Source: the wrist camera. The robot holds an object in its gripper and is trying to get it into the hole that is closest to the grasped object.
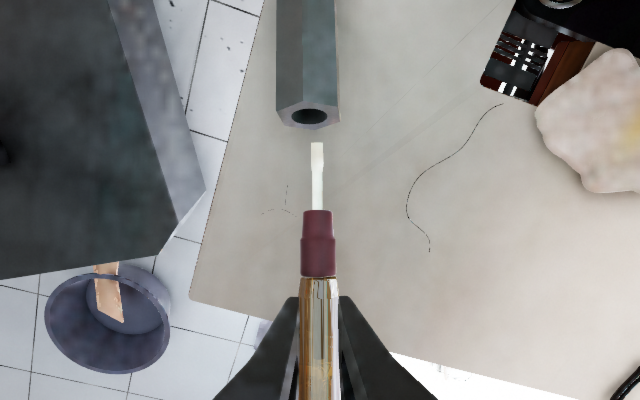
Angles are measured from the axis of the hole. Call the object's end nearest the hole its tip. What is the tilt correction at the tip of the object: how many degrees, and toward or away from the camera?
5° away from the camera

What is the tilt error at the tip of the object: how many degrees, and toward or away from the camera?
5° toward the camera

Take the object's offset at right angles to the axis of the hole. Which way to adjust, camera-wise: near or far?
Far.

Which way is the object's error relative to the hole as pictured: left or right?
Right

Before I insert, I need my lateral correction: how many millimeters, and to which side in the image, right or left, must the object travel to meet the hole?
2.3 mm, left
